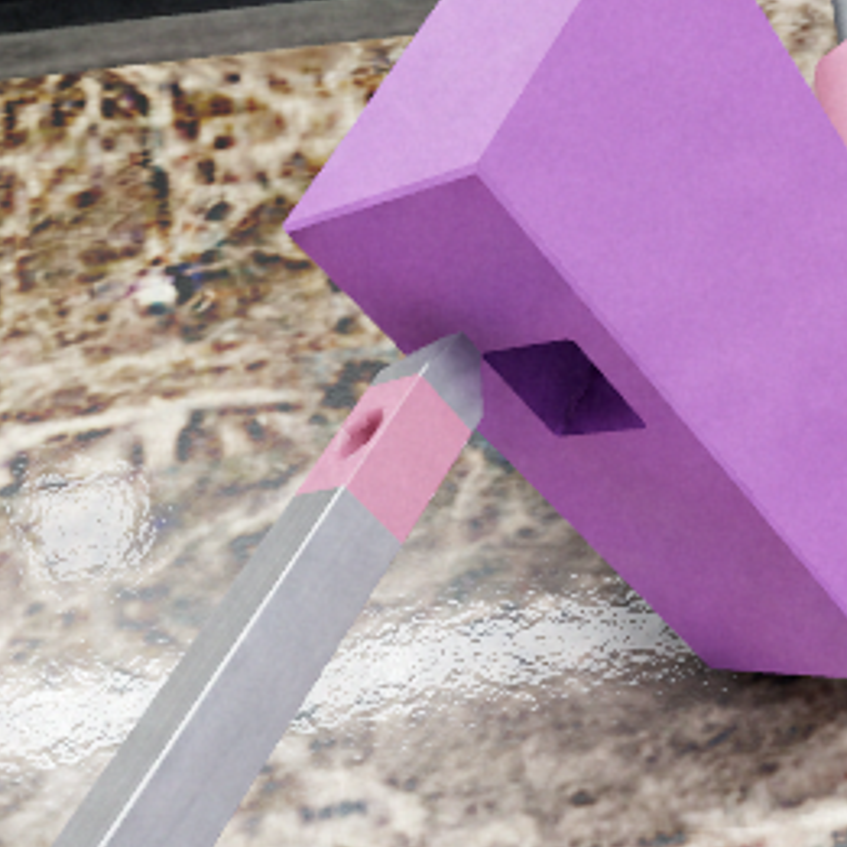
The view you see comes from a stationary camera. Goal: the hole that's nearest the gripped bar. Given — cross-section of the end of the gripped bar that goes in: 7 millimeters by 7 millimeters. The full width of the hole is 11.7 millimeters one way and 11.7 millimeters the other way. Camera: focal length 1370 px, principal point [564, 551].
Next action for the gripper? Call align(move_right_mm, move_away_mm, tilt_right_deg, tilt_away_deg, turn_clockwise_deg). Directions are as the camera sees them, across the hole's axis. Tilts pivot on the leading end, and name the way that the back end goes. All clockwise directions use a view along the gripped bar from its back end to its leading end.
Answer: align(9.4, 2.1, 2, 5, 2)

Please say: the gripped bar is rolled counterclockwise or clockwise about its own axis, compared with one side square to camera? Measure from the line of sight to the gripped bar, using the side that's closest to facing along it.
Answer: clockwise
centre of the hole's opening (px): [563, 390]
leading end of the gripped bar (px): [463, 344]
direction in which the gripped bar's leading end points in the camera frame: [0.42, -0.76, 0.50]
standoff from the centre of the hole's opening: 2 mm
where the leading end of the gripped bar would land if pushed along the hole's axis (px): [475, 324]
